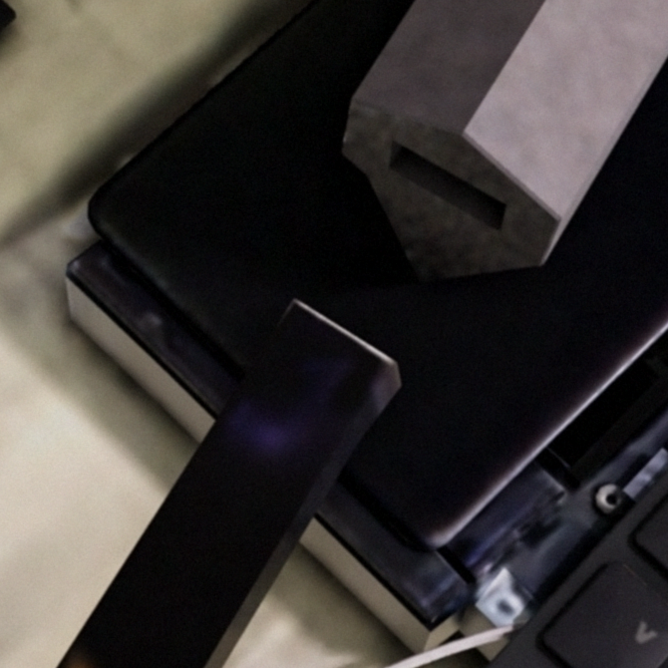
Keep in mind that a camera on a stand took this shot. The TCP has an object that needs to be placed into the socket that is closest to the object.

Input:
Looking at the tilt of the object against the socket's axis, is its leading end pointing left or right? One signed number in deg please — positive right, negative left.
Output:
0
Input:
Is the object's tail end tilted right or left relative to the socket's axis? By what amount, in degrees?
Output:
0 deg
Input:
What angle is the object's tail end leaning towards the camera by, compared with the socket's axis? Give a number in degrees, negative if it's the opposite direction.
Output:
-1
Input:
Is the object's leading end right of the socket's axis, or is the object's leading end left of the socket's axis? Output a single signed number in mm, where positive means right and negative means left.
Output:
-0.2
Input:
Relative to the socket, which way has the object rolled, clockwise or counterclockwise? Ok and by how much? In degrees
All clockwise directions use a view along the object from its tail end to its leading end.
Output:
Counterclockwise, 7 deg
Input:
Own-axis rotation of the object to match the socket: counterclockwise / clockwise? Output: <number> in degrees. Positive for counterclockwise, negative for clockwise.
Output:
-7
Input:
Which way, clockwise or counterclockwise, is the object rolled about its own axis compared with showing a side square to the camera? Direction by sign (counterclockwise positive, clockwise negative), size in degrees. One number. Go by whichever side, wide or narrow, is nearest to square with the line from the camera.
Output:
13
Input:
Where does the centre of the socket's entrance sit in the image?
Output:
[446, 186]
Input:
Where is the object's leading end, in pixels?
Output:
[349, 339]
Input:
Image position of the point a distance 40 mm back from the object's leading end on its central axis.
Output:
[190, 591]
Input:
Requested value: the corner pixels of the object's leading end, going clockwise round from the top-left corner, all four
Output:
[294, 298], [403, 358], [405, 379], [298, 320]
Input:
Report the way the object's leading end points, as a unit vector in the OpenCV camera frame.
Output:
[0.51, -0.79, 0.34]
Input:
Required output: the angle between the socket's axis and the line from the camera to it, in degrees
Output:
69 deg
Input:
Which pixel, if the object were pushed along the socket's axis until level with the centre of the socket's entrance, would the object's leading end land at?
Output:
[445, 184]
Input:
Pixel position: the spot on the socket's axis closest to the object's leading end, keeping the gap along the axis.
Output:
[350, 340]
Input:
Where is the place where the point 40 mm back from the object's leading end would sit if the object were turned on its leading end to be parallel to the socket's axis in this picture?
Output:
[192, 591]
